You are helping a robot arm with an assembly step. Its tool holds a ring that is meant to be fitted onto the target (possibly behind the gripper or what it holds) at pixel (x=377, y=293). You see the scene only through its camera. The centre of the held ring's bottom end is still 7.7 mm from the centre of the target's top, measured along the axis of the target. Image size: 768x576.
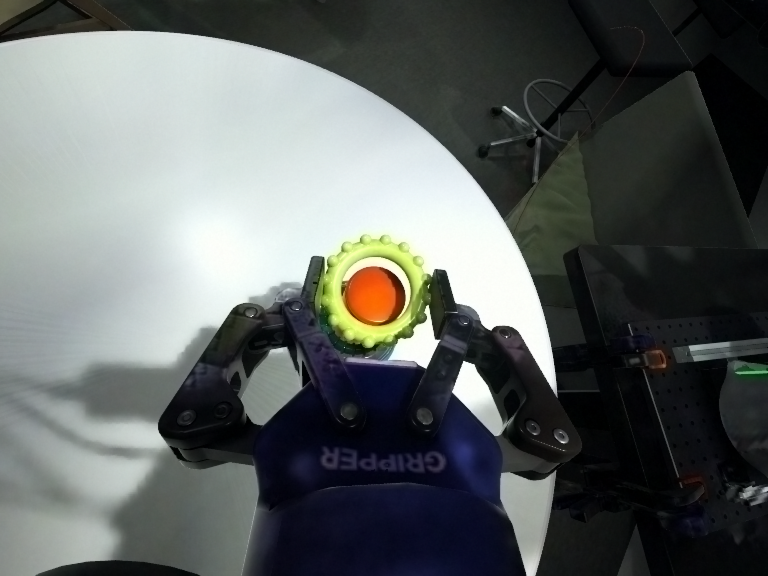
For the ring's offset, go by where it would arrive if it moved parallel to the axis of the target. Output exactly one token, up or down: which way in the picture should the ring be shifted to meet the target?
up
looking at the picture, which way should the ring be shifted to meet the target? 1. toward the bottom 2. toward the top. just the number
2
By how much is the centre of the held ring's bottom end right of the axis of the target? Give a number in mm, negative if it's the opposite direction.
-3
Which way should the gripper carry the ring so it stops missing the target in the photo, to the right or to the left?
It should carry it to the right.
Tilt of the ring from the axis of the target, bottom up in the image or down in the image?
up
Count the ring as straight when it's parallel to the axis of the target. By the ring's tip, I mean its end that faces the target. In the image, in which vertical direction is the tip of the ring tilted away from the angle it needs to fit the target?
Up
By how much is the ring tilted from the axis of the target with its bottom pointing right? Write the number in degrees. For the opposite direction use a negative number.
6
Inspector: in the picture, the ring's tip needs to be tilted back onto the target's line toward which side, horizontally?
Left
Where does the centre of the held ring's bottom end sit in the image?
[375, 292]
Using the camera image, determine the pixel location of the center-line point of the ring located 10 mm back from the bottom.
[376, 290]
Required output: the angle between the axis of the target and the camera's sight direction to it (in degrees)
21
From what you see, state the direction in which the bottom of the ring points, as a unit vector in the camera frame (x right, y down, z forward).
[-0.13, 0.15, 0.98]
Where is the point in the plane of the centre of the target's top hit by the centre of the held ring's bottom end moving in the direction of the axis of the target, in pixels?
[372, 296]
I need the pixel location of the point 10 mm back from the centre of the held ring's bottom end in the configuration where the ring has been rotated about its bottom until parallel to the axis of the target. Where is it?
[378, 287]
